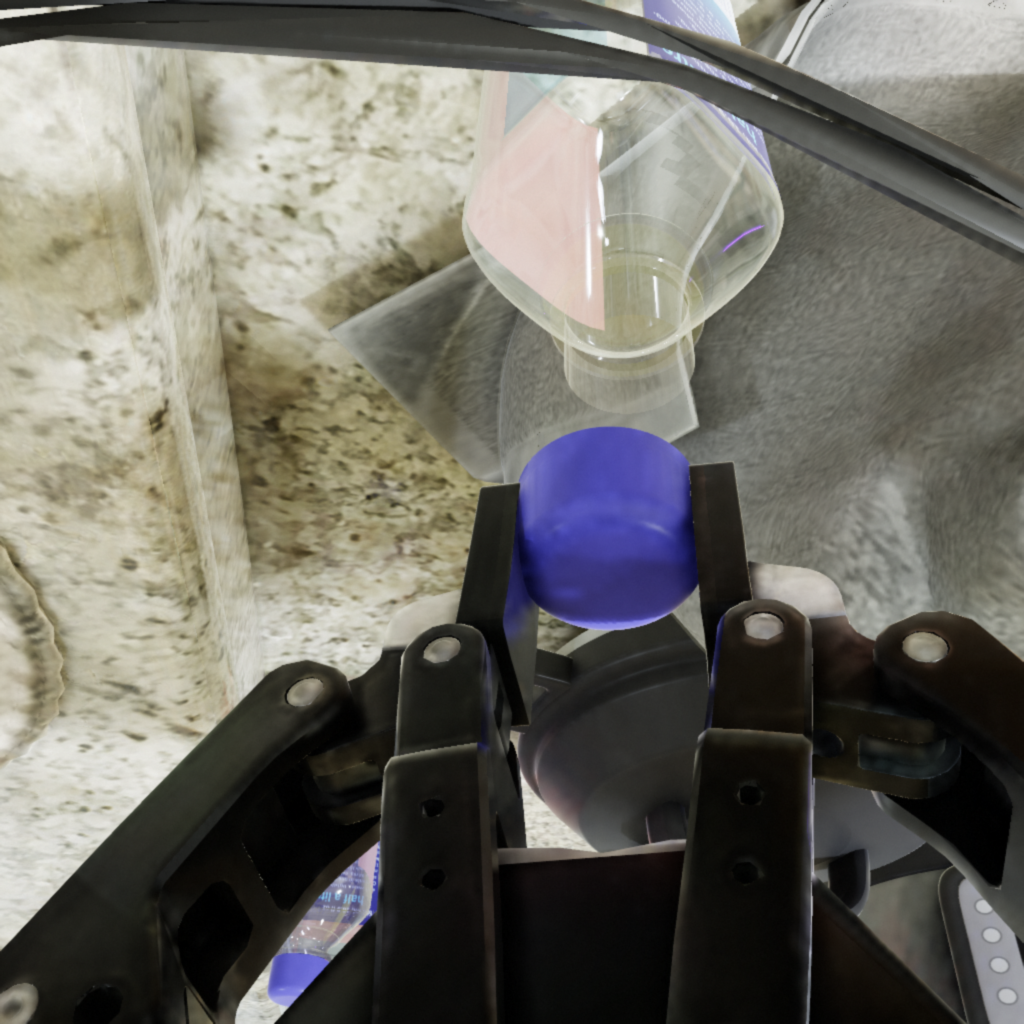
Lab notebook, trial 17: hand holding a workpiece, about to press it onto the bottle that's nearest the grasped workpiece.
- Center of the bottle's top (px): (629, 366)
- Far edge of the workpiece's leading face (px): (609, 557)
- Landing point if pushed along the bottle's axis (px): (603, 367)
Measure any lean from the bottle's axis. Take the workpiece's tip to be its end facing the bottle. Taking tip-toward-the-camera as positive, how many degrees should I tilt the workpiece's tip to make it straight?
5.5 degrees
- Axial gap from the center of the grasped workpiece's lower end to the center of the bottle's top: 34 mm
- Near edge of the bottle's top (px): (628, 314)
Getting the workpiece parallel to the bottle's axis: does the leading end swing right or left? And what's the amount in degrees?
Right, 1.4°
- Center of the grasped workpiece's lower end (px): (606, 495)
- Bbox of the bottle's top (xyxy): [563, 314, 695, 414]
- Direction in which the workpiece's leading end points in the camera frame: [0.03, -0.69, 0.72]
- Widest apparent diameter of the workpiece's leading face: 180 px
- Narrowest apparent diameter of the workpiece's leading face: 131 px
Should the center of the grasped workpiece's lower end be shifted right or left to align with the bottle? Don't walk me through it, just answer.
Right
